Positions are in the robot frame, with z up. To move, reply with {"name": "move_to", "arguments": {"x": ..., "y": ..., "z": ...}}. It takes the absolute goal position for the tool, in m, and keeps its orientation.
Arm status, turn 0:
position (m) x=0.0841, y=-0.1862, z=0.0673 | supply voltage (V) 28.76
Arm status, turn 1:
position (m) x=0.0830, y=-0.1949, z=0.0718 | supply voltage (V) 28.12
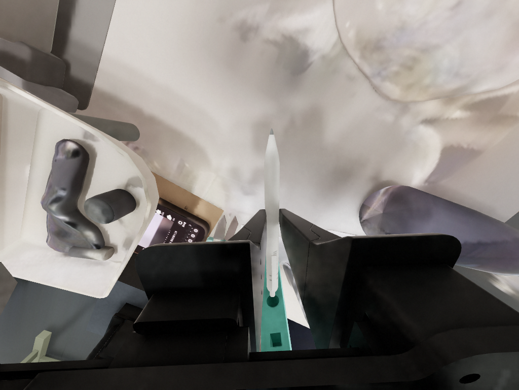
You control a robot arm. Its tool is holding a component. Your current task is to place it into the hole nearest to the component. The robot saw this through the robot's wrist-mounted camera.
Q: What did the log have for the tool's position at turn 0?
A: x=0.0841, y=-0.1862, z=0.0673

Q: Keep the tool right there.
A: {"name": "move_to", "arguments": {"x": 0.0830, "y": -0.1949, "z": 0.0718}}
